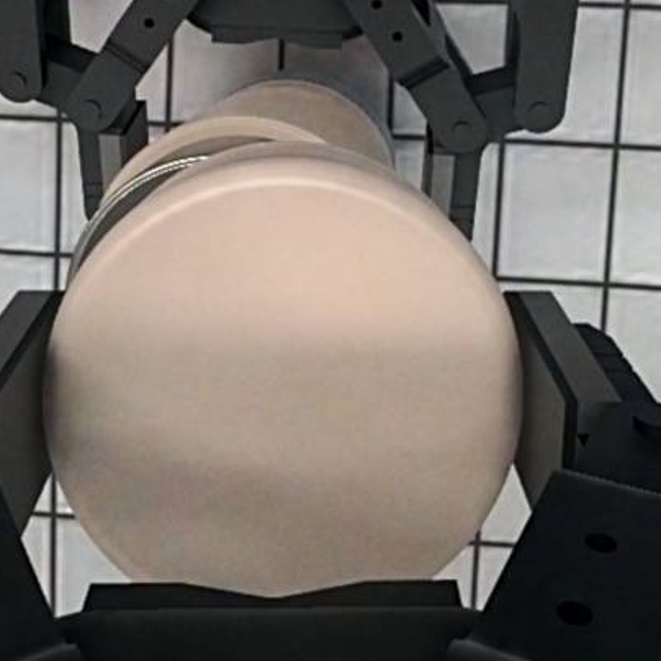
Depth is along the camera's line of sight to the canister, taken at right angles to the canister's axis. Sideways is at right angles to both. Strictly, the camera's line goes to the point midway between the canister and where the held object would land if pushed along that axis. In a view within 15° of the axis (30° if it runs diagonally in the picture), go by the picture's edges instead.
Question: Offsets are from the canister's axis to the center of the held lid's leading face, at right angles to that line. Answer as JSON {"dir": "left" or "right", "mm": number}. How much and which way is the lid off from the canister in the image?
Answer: {"dir": "right", "mm": 12.4}
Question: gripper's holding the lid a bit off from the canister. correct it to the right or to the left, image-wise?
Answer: to the left
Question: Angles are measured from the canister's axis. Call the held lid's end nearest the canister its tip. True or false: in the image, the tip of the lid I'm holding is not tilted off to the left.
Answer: False
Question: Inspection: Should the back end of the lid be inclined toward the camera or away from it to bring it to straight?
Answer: The back end should be inclined 5° away from the camera.
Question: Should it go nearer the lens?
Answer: No
